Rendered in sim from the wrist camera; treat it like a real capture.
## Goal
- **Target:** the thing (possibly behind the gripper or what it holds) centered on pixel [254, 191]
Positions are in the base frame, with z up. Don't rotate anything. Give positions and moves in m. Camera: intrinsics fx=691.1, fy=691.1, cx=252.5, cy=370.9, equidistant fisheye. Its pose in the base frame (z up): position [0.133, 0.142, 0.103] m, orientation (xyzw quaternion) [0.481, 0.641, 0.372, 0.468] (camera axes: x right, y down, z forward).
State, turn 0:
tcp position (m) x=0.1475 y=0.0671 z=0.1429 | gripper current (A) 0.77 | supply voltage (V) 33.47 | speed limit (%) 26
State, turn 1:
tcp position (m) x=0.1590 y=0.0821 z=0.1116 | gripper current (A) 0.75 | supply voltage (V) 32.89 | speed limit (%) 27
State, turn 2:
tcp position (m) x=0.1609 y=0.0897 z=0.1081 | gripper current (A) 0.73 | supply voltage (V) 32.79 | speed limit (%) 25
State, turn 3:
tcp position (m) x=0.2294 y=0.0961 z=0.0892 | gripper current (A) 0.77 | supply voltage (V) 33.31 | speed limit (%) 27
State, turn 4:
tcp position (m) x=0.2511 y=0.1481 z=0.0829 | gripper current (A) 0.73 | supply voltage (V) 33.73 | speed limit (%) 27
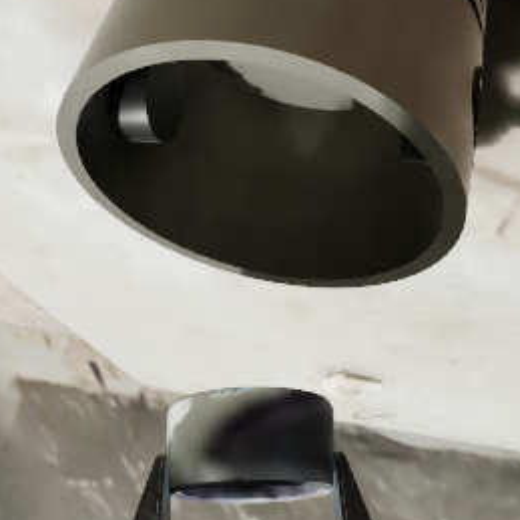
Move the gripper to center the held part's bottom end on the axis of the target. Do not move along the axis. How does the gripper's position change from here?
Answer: x=-0.0336 y=-0.0086 z=0.0000

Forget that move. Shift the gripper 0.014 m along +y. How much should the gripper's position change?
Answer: x=0.0000 y=0.0140 z=0.0000
